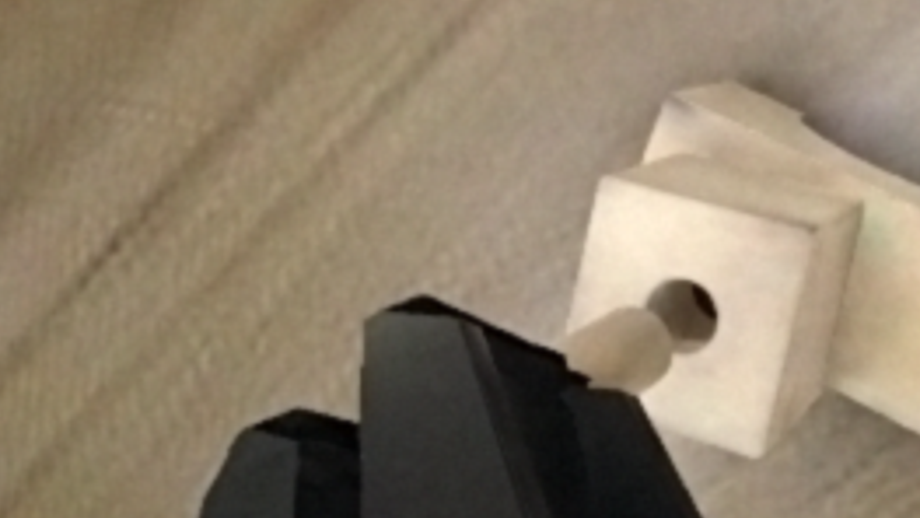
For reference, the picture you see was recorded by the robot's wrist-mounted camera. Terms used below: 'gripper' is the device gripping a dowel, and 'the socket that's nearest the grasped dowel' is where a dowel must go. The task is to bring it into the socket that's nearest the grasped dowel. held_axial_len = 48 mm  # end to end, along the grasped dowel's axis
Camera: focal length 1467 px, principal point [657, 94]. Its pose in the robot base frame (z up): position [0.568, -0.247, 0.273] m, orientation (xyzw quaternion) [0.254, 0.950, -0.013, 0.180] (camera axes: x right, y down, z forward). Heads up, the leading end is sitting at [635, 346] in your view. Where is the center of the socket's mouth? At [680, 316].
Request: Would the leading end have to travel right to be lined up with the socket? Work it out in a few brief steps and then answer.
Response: Leading end at [635, 346], socket at [680, 316]
Gap along the axis ≈ 21.7 mm
Pushed straight in, it lands at [698, 306]
Its miss has a component of 18.4 px right
Scale that way ≈ 7.57 px/mm
Offset = 18.4 / 7.57 = 2.4 mm
Answer: no

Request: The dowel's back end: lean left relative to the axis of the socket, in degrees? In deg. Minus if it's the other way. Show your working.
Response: Leading end at [635, 346]
10 mm back along its center line: [600, 368]
If it were straight, that would be at [600, 367]
The difference has a component of 0.6 px left
At about 8.86 px/mm, that's 0.6 / 8.86 = 0.1 mm
Its back end leans asin(0.1 / 10) = 1° that way, so its leading end points right
Answer: 1

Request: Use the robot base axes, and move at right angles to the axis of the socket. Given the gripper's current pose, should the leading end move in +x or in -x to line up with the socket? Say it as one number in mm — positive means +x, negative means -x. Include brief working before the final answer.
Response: Move right ≈ -2.4 mm, along [-0.86, 0.51, 0.00]
Move down in the image ≈ 1.5 mm, along [0.51, 0.86, 0.00]
x: -2.4 × -0.86 + 1.5 × 0.51 = 2.8 mm
Answer: 2.8

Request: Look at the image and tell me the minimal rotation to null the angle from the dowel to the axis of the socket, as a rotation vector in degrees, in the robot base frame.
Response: [0, 0, 0]

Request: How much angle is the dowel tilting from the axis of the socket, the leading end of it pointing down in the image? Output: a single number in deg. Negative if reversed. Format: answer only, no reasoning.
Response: 0

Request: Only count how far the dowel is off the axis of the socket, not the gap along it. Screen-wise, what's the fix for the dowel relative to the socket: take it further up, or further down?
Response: Take it further down on the screen.

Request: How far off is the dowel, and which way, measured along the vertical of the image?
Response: 1.5 mm toward the top

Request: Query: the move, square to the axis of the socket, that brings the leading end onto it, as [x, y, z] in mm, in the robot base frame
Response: [2.8, 0.0, 0.0]

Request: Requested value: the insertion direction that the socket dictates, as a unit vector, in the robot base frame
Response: [0.00, 0.00, -1.00]

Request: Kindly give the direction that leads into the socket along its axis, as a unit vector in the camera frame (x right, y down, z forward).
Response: [0.35, -0.07, 0.93]

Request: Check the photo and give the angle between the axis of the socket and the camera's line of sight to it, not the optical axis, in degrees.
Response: 23°

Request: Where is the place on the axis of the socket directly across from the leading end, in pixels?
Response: [615, 357]
